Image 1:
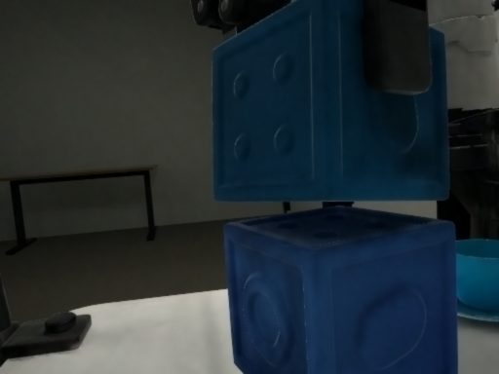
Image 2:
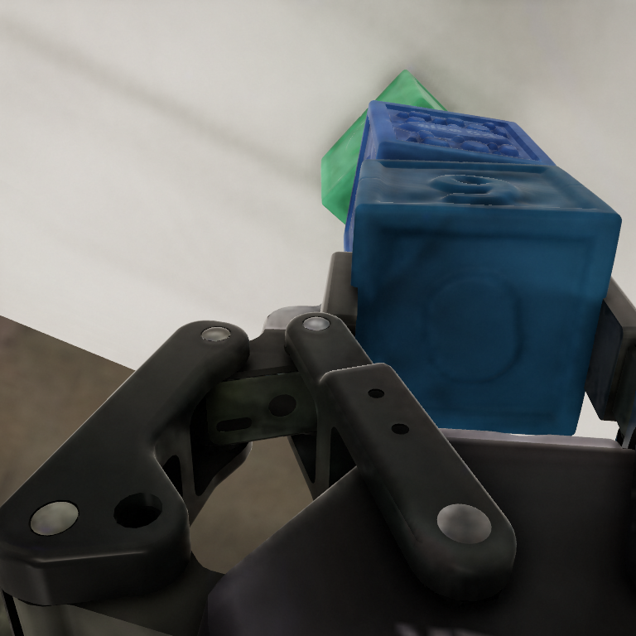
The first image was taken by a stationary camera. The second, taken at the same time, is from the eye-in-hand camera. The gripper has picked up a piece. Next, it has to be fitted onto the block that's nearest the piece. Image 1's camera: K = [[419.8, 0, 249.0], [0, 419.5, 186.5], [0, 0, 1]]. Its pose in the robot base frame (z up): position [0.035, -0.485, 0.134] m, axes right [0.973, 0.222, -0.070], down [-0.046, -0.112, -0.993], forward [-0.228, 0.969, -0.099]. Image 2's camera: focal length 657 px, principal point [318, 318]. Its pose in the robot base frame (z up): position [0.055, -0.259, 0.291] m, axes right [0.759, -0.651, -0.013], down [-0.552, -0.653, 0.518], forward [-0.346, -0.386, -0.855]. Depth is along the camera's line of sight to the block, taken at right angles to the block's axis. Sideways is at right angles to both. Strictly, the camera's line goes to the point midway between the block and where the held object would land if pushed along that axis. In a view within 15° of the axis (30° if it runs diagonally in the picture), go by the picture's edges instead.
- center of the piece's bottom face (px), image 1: [325, 201]
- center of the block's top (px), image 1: [329, 221]
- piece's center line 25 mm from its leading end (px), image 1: [324, 125]
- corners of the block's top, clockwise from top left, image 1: [221, 223], [340, 203], [458, 220], [311, 252]
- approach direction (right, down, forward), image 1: [0.07, 0.99, 0.10]
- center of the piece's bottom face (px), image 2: [449, 253]
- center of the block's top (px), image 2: [448, 242]
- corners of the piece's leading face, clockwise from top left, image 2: [361, 156], [560, 164], [530, 341], [352, 331]
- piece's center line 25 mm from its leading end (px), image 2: [459, 283]
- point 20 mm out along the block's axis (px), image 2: [460, 272]
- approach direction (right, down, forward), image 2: [0.01, -0.52, 0.86]
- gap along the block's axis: 6.6 mm
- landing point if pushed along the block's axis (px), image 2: [446, 244]
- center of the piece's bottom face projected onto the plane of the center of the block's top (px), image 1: [326, 221]

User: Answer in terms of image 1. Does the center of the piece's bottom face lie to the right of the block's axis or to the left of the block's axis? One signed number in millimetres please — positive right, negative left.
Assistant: -0.9

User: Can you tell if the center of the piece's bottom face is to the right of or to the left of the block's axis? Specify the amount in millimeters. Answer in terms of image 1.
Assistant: 0.9 mm left

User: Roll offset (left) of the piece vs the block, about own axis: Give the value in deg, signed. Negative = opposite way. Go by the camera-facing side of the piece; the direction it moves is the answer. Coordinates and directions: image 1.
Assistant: -7.8

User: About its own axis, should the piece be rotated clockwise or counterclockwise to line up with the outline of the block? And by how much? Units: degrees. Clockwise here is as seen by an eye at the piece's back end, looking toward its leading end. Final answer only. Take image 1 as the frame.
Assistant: 7.8° clockwise

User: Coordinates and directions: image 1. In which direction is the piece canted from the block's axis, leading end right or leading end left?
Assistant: left

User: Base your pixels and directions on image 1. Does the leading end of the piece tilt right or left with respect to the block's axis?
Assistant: left

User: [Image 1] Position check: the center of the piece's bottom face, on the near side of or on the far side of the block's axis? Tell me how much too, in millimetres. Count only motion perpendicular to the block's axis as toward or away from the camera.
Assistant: 0.1 mm to the far side

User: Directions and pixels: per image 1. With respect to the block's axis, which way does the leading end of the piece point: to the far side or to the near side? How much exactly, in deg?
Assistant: 8.2° to the near side

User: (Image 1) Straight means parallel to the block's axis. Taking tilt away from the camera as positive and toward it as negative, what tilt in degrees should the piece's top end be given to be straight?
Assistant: -8.2°
